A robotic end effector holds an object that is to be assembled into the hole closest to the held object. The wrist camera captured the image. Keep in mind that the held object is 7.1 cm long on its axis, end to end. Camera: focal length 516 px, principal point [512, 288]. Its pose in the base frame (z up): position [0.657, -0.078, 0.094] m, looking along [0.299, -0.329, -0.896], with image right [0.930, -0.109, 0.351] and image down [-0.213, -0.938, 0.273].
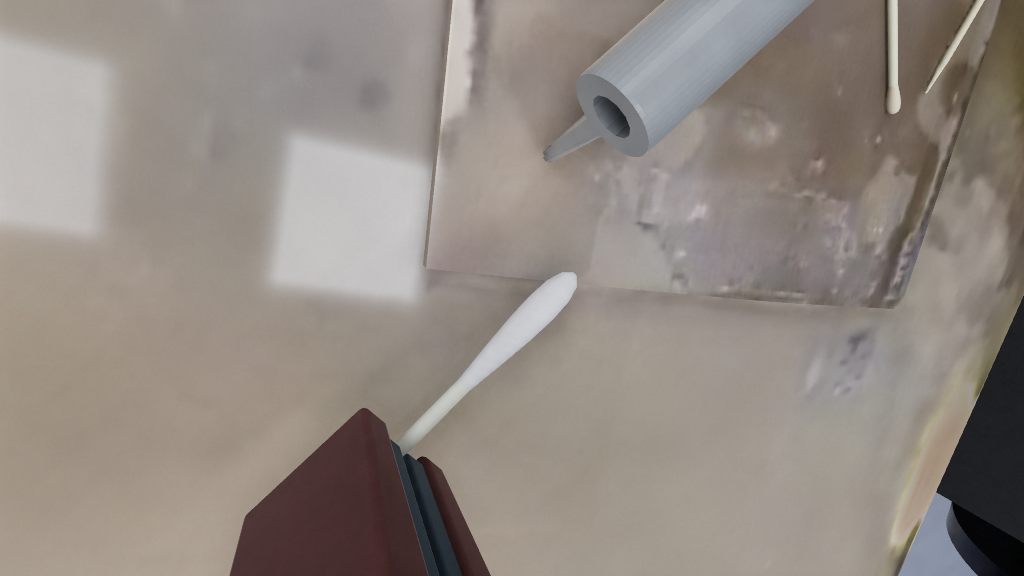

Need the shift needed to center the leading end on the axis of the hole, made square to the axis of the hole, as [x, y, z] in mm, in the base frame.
[-8.8, 14.3, 7.3]
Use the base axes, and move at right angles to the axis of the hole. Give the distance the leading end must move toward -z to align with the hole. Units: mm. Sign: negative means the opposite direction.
-7.3
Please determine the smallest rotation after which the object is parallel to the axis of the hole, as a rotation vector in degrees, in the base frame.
[2, -4, 0]
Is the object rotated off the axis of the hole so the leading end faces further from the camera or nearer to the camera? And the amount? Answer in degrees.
further, 4°
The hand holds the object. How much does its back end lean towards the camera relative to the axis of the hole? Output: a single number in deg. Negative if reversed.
+4
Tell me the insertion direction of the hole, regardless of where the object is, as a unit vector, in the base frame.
[0.85, 0.53, 0.00]
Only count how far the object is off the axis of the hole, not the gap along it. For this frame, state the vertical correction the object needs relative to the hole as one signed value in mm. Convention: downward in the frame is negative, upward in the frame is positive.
+12.2 mm
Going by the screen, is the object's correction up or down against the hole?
The correction is up on the screen.
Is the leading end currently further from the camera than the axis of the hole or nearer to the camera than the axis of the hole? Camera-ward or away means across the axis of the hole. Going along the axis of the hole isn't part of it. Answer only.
further
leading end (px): [574, 274]
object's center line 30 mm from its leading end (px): [425, 423]
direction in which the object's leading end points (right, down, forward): [0.70, -0.69, 0.15]
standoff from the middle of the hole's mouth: 13.9 mm
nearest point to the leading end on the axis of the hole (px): [528, 191]
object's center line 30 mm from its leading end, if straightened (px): [421, 415]
